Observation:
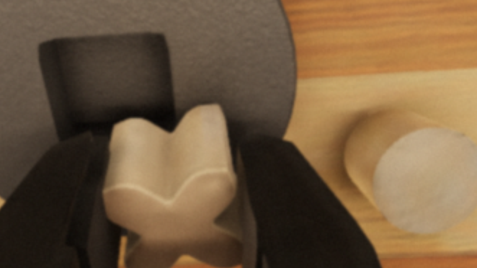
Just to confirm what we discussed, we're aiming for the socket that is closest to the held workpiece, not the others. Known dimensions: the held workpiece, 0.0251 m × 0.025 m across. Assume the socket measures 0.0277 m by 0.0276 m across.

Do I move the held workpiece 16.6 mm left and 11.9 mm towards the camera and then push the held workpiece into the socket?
No. Roll the held workpiece 7.6 degrees clockwise, as seen from its back end. Then make that move, and slide it straight in.
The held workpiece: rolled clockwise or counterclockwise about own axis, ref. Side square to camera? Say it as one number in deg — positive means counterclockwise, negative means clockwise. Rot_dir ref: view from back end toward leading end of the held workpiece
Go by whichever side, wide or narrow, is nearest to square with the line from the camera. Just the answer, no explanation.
12.7
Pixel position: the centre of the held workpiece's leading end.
x=177, y=156
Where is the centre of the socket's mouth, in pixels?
x=110, y=96
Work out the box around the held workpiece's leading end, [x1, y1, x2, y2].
[110, 99, 238, 206]
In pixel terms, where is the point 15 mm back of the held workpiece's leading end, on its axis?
x=177, y=196
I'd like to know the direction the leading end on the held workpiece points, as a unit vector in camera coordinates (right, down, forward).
[-0.01, -0.56, 0.83]
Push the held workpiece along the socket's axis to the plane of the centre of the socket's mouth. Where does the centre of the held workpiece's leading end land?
x=177, y=151
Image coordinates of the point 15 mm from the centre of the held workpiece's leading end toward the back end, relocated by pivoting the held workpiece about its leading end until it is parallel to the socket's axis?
x=177, y=194
